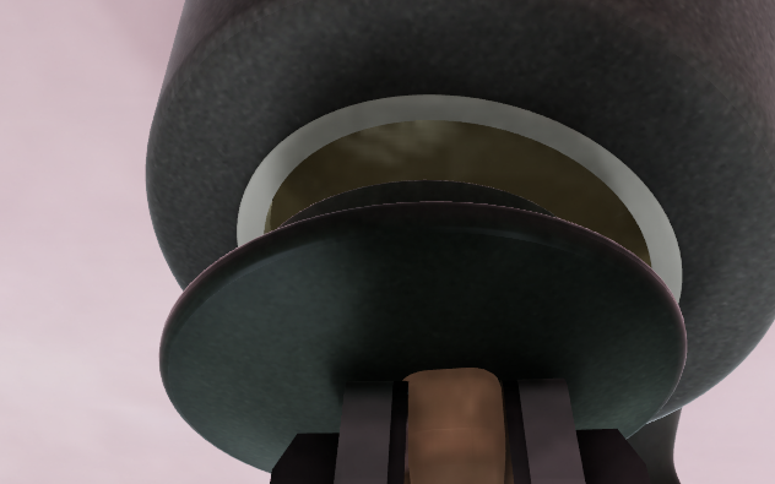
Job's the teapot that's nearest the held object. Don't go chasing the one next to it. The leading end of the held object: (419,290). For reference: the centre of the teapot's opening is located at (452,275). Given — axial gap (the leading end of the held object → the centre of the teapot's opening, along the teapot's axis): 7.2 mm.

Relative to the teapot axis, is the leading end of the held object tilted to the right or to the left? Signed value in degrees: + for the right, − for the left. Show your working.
Leading end at (419,290)
20 mm back along its center line: (425,438)
If it were straight, that would be at (391,422)
The difference has a component of 36.6 px to the right
At about 9.09 px/mm, that's 36.6 / 9.09 = 4.0 mm
Its back end leans asin(4.0 / 20) = 12° that way, so its leading end points to the left
Answer: -12
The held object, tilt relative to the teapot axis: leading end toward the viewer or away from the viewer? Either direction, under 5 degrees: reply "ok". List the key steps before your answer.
If it were straight, the held object would be seen about 48° from end-on
It's seen about 55° from end-on
Its back end leans 55 - 48 = 7° away from the viewer, so its leading end points toward the viewer
Answer: toward
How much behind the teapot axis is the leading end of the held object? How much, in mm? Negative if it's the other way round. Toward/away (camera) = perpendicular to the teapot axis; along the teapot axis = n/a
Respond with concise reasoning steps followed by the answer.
Leading end at (419,290), teapot at (452,275)
Gap along the axis ≈ 7.2 mm
Pushed straight in, it lands at (428,249)
Its miss has a component of 21.1 px toward the viewer
Scale that way ≈ 5.38 px/mm
Offset = 21.1 / 5.38 = 3.9 mm
Answer: -3.9
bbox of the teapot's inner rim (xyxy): [265, 122, 650, 398]
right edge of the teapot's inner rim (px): (646,315)
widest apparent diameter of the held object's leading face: 343 px
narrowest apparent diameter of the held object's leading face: 199 px
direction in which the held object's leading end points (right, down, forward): [-0.02, -0.76, 0.65]
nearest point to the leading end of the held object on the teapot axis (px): (445,316)
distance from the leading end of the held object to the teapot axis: 5.4 mm
